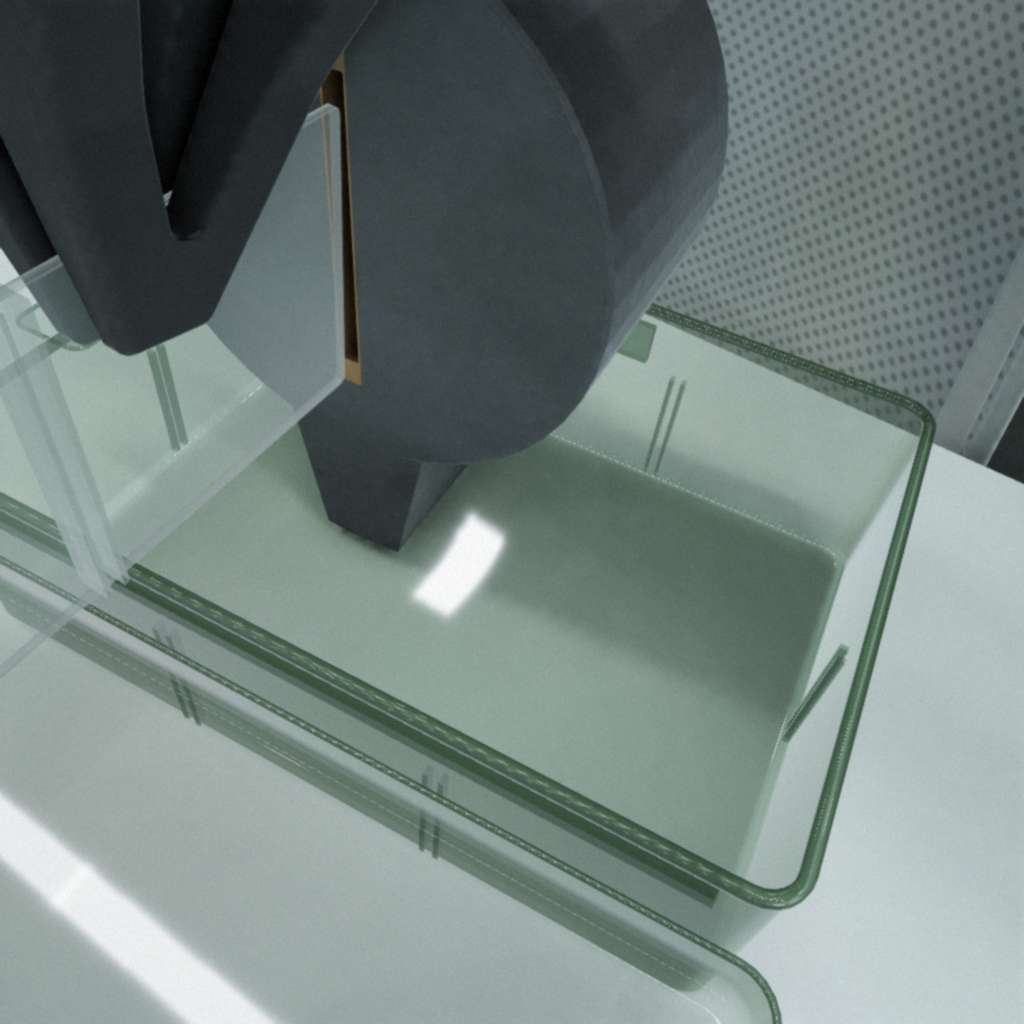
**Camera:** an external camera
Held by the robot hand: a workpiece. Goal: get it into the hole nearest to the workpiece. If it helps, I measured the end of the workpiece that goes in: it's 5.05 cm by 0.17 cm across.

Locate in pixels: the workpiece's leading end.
(339, 259)
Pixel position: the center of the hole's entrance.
(341, 233)
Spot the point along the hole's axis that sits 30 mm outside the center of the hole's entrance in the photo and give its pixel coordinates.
(223, 324)
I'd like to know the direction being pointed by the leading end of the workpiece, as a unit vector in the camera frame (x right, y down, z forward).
[0.51, -0.63, 0.59]
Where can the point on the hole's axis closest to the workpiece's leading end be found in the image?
(309, 258)
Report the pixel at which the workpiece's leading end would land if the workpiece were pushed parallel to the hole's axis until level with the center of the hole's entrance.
(370, 234)
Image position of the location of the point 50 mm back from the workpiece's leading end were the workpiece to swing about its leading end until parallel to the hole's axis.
(102, 448)
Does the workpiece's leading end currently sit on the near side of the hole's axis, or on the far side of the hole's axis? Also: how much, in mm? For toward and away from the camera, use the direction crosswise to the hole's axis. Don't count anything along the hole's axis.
near side, 5.3 mm
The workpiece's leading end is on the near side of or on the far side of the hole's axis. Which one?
near side
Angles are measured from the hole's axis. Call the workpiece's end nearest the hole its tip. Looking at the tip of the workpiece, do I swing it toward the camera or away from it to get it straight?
Away
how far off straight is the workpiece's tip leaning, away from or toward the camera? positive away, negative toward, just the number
-3.5°
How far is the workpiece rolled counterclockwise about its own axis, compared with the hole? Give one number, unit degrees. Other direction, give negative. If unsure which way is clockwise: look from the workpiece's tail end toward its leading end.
-4.0
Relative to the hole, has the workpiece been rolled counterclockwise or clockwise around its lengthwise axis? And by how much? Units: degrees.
clockwise, 4.0 degrees
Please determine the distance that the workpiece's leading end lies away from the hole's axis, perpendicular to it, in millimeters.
6.1 mm
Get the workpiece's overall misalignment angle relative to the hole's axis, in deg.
3.8 degrees
